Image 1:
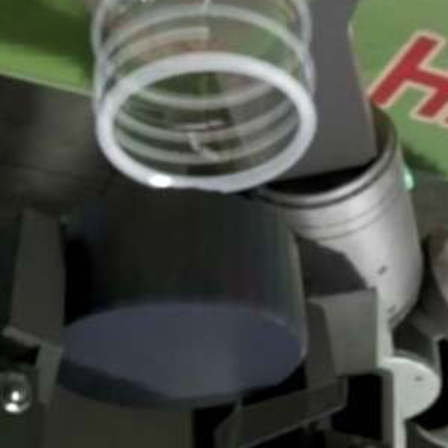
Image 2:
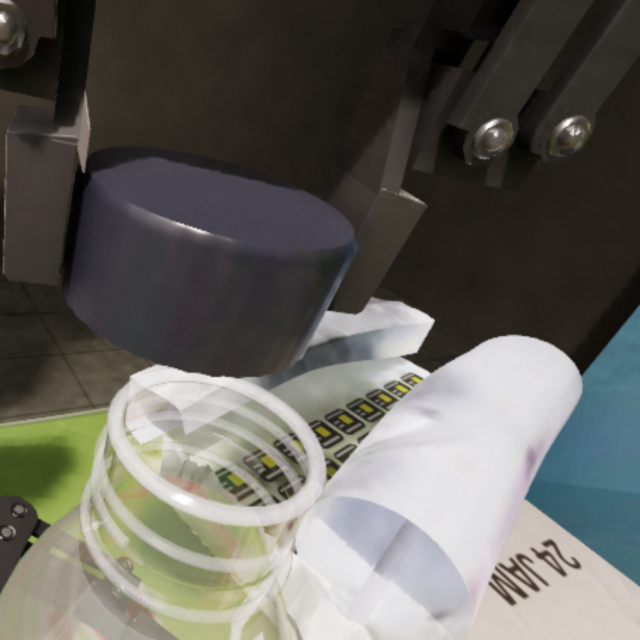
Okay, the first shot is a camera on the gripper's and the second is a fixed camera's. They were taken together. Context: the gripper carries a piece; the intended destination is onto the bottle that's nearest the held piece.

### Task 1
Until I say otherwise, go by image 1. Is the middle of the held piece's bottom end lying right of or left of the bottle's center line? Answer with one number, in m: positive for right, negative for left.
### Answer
-0.006
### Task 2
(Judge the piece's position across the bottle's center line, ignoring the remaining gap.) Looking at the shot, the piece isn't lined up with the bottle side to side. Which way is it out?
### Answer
Left
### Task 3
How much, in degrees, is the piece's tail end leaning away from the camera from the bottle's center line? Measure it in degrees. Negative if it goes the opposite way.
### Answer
-3
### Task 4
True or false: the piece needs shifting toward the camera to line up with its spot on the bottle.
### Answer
True
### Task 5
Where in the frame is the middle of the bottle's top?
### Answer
(205, 136)
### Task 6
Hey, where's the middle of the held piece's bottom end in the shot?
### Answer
(168, 261)
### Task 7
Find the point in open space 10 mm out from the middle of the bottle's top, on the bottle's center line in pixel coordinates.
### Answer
(207, 191)
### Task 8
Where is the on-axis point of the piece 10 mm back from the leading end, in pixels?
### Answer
(170, 317)
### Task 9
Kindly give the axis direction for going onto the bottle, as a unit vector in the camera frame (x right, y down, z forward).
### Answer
[-0.01, -0.81, 0.59]
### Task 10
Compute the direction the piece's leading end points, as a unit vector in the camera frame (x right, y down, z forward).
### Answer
[-0.03, -0.78, 0.63]
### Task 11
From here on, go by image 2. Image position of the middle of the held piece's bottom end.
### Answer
(185, 299)
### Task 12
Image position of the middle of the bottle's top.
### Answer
(219, 427)
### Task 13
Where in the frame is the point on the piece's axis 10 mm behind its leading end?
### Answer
(203, 241)
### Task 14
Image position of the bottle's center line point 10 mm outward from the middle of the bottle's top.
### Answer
(239, 373)
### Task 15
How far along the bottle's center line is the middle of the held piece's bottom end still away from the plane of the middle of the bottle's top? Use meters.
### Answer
0.013 m
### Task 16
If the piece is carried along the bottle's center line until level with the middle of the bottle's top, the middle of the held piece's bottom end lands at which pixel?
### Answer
(167, 365)
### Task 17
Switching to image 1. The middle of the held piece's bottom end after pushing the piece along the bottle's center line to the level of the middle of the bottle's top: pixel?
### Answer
(168, 192)
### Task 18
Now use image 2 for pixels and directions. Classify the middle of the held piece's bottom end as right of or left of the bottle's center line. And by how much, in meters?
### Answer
0.011 m left
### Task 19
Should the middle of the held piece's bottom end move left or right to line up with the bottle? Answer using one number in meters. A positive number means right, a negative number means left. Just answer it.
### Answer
0.011
